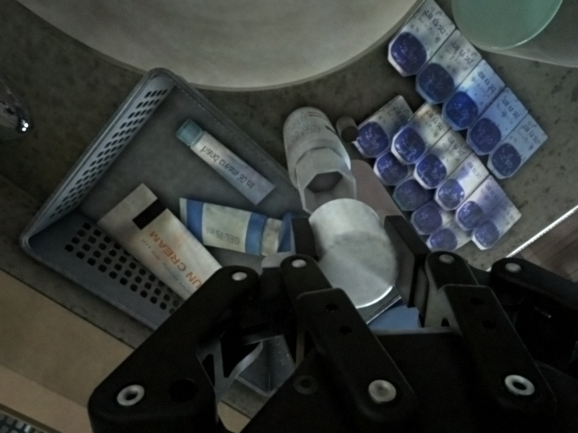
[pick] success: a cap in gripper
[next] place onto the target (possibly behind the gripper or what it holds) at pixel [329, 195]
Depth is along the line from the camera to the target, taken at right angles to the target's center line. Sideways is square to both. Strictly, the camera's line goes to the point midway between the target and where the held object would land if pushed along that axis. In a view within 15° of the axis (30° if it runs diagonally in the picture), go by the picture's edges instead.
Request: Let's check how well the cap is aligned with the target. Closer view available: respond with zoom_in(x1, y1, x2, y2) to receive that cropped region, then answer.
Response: zoom_in(260, 130, 450, 320)
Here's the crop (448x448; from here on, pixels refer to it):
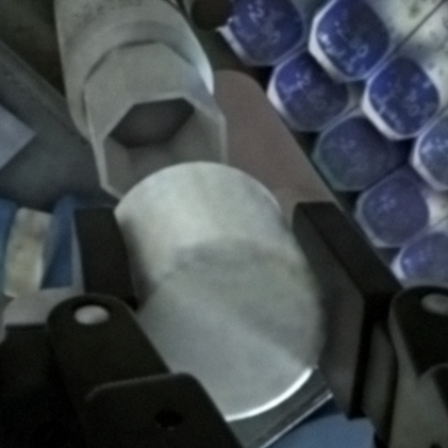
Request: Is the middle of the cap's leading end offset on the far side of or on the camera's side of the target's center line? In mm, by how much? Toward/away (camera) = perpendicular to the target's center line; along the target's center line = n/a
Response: far side, 7.8 mm
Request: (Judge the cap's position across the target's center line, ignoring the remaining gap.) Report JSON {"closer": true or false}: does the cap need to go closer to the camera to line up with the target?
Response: {"closer": true}
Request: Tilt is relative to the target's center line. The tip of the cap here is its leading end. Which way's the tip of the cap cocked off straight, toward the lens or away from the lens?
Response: Away
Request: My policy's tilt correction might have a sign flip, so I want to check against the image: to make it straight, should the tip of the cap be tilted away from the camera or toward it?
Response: The tip should be tilted toward the camera.
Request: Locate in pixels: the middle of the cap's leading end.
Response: (193, 243)
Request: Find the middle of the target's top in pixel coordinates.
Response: (163, 154)
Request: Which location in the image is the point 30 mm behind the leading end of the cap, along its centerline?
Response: (222, 323)
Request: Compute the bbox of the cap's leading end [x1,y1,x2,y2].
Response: [103, 160, 283, 321]
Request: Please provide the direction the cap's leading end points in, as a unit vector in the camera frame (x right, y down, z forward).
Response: [-0.04, -0.39, 0.92]
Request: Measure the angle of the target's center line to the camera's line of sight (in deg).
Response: 26 degrees
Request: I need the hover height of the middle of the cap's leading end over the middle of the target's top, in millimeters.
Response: 24.7 mm
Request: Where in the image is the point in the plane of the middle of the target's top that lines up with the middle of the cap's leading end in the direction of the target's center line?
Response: (172, 186)
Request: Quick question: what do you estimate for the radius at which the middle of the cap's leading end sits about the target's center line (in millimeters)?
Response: 7.8 mm
